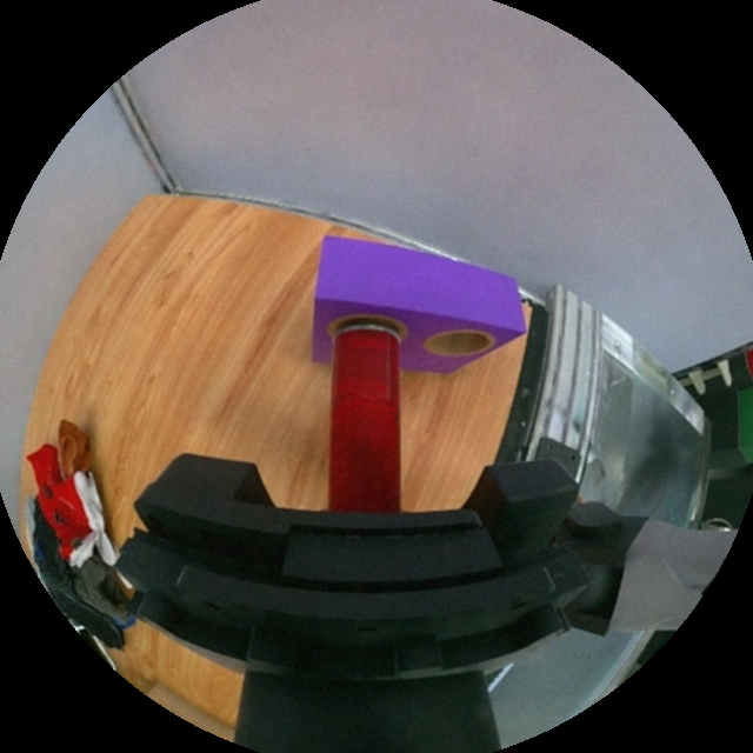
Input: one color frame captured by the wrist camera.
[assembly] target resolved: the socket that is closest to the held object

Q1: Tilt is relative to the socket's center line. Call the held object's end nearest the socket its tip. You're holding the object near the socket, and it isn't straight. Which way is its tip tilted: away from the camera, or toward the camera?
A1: away

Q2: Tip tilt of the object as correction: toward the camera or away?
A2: As correction, the tip should be tilted 3° toward the camera.

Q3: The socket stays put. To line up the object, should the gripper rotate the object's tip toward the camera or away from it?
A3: Rotate the tip 3° toward the camera.
